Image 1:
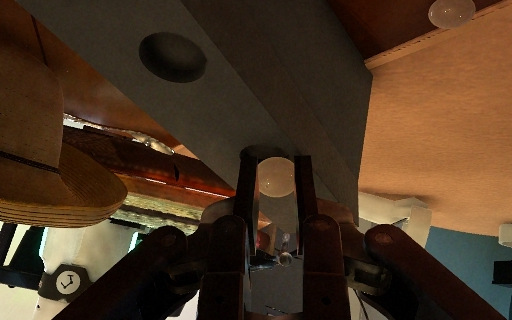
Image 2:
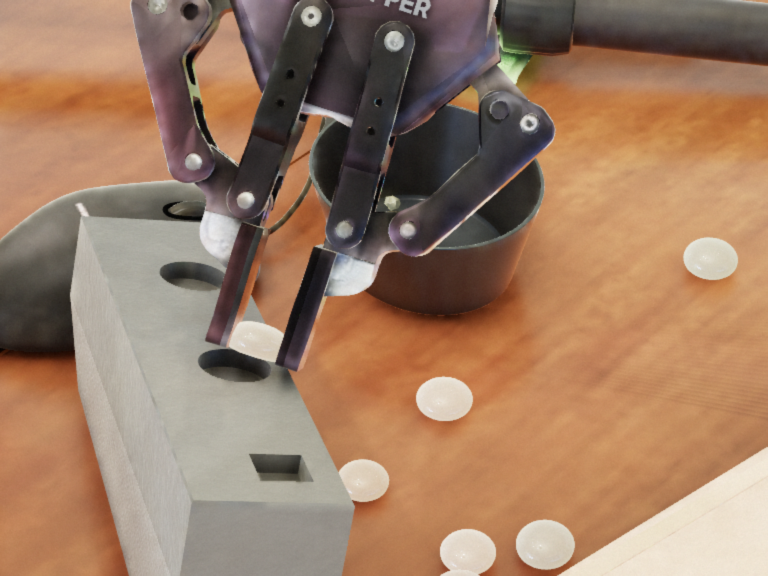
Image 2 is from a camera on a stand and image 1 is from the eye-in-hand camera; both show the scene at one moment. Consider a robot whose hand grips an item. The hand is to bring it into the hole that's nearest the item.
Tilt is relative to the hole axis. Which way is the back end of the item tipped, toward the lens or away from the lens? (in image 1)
Toward the lens
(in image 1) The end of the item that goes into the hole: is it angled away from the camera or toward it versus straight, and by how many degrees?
Away from the camera, 23°
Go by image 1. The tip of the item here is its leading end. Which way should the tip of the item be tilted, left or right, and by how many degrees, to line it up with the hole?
Right, 2 degrees
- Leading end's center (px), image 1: (276, 171)
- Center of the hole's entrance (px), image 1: (264, 158)
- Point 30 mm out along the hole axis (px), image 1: (256, 221)
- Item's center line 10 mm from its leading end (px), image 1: (276, 186)
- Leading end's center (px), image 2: (254, 356)
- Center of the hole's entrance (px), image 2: (234, 365)
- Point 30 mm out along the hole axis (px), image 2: (249, 275)
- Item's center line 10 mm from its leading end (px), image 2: (264, 324)
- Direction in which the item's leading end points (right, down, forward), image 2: [-0.30, 0.95, 0.03]
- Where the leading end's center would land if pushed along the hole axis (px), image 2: (251, 372)
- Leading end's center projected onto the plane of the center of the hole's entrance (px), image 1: (277, 161)
